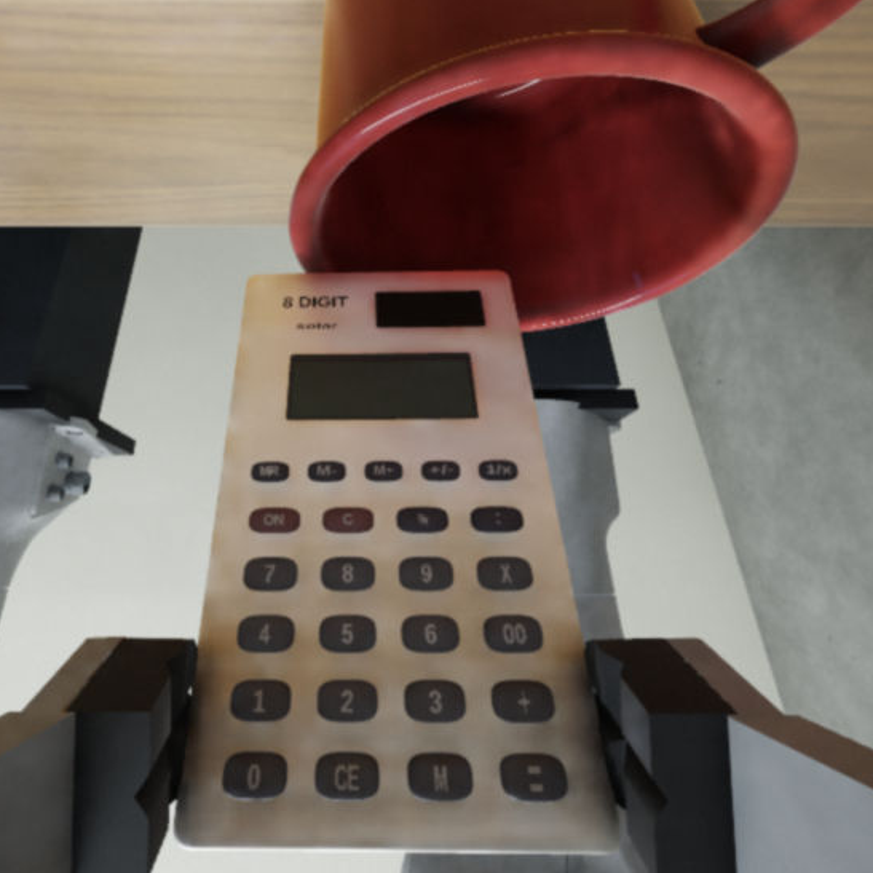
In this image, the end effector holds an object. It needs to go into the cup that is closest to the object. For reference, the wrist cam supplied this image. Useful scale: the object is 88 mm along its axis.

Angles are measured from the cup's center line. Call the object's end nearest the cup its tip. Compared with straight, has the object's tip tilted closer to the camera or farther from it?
Farther from the camera.
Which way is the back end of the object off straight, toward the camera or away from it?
Toward the camera, by 6.3°.
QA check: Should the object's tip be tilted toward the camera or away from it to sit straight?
The tip should be tilted 6.3° toward the camera.
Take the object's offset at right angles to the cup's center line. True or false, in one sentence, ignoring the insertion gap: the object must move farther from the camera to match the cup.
False, it must not move farther from the camera.
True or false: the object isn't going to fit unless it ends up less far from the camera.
True
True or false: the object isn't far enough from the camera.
False
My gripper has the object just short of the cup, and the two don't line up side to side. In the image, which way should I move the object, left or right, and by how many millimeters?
Right, 29 mm
